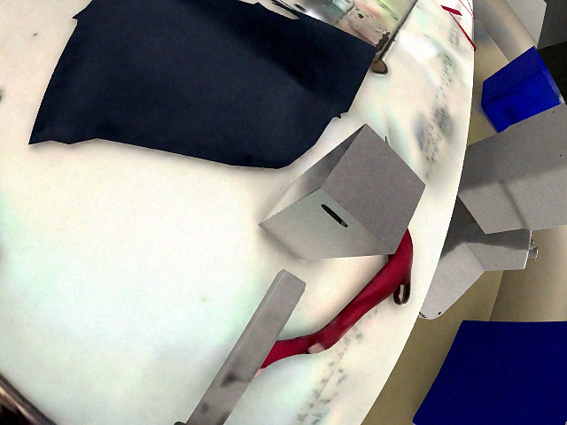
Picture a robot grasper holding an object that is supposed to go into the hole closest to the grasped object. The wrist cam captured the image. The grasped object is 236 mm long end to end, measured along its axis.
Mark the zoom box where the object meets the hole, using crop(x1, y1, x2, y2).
crop(190, 80, 450, 340)
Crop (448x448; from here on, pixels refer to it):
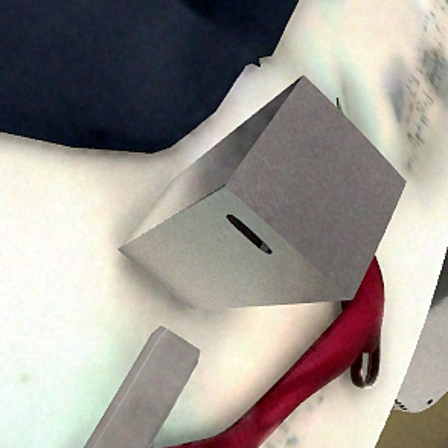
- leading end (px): (180, 338)

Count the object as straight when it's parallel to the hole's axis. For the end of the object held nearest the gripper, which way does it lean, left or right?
right

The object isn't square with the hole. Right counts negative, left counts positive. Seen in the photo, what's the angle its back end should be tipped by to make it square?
5°
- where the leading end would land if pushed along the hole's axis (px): (249, 236)
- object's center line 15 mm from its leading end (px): (143, 404)
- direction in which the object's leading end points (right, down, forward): [0.49, -0.79, 0.36]
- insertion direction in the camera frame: [0.57, -0.75, 0.33]
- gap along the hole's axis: 27 mm

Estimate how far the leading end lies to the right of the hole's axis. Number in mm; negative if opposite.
0

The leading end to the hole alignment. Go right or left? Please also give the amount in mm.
0 mm
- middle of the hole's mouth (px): (249, 234)
